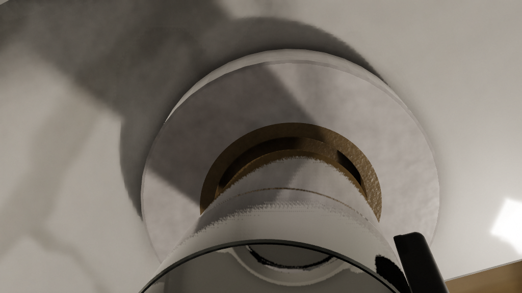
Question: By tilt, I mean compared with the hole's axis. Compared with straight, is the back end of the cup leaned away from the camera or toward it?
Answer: Toward the camera

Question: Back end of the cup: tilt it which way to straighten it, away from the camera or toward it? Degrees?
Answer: Away from the camera, 4.7°

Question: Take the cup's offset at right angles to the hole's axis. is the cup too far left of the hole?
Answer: no

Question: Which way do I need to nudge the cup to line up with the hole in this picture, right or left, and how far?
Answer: Left, 1.2 mm

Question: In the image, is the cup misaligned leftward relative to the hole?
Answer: No

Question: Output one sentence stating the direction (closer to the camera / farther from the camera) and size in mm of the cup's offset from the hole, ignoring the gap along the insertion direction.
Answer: The cup is 4.6 mm closer to the camera.

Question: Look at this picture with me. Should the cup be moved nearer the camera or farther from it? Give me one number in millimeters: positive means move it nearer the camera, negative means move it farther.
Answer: -4.6 mm

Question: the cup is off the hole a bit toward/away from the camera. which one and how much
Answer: toward, 4.6 mm

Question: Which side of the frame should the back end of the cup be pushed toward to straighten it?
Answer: Right
